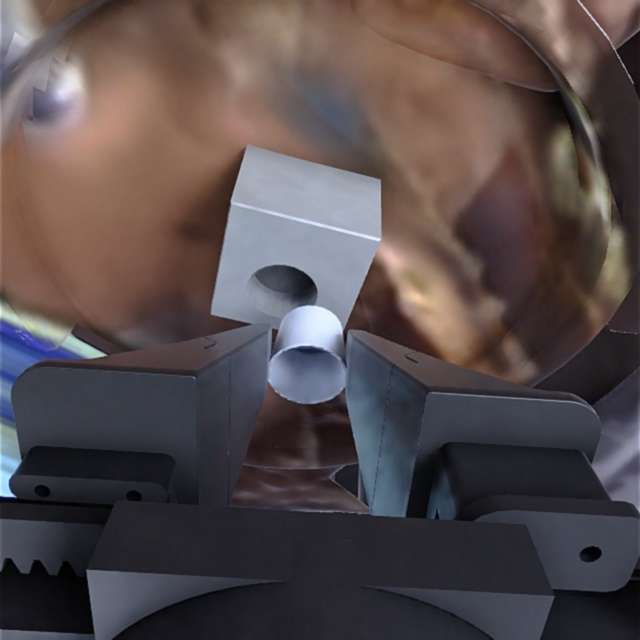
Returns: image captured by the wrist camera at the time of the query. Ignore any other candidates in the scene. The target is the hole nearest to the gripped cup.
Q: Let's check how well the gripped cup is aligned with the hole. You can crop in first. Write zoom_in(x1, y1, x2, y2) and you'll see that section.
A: zoom_in(220, 220, 450, 450)
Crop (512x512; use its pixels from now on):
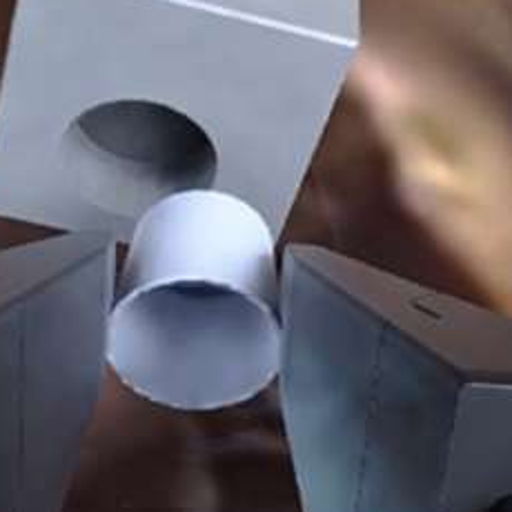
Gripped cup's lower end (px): x=203, y=244
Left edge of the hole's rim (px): x=58, y=150
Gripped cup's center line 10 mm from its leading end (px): x=198, y=294
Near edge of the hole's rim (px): x=144, y=100
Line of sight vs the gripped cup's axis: 39 deg
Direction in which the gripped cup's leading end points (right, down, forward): [0.05, -0.62, 0.79]
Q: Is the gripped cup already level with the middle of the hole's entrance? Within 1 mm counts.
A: No
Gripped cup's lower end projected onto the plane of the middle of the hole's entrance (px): x=210, y=175
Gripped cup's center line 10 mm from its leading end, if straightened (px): x=197, y=300
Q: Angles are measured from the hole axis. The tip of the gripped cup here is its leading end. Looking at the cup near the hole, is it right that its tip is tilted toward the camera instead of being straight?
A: No
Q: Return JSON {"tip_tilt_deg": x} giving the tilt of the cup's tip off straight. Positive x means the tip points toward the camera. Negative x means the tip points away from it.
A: {"tip_tilt_deg": -7}
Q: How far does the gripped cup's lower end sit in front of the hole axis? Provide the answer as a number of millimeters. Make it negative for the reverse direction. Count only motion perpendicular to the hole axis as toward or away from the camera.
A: -1
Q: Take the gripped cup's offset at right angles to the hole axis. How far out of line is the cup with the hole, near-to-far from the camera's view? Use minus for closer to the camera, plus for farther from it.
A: +1 mm
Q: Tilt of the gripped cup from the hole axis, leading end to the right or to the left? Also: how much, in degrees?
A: 0 deg
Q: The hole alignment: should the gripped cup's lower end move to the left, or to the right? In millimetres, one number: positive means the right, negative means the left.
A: -10
